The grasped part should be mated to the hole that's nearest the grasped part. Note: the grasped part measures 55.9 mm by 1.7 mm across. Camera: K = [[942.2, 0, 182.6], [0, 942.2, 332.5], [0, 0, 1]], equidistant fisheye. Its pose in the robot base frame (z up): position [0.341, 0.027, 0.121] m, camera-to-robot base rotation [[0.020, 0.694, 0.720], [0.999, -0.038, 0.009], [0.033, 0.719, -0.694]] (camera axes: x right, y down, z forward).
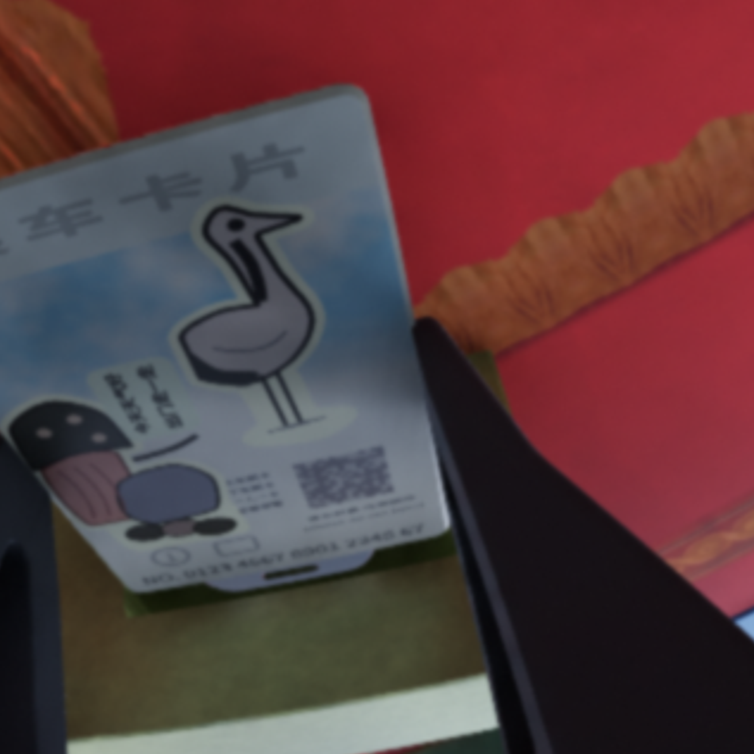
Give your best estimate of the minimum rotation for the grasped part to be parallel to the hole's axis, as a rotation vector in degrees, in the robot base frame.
[1, -2, 0]
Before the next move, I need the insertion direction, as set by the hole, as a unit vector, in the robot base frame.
[0.96, 0.28, 0.00]
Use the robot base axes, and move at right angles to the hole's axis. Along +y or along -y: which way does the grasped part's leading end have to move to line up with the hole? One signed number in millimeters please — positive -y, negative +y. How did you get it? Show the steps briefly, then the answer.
Move right ≈ -0.4 mm, along [-0.27, 0.92, -0.27]
Move to the far side ≈ 2.4 mm, along [0.08, -0.26, -0.96]
y: -0.4 × 0.92 + 2.4 × -0.26 = -1.0 mm
Answer: 1.0
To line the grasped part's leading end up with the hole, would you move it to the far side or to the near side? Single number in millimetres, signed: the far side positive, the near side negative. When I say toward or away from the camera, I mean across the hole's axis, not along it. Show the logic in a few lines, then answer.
Leading end at [294, 579], hole at [288, 570]
Gap along the axis ≈ 0.3 mm
Pushed straight in, it lands at [295, 580]
Its miss has a component of 11.6 px to the near side
Scale that way ≈ 4.89 px/mm
Offset = 11.6 / 4.89 = 2.4 mm
Answer: 2.4
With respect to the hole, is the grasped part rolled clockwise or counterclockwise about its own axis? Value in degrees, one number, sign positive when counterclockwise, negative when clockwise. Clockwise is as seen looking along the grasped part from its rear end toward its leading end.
0
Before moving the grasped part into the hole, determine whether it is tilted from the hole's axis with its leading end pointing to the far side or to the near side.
Far side
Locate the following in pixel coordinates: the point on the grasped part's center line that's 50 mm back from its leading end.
[215, 419]
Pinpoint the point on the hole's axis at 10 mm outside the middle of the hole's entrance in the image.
[275, 543]
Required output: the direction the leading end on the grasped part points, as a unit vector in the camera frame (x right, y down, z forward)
[0.30, 0.63, 0.71]
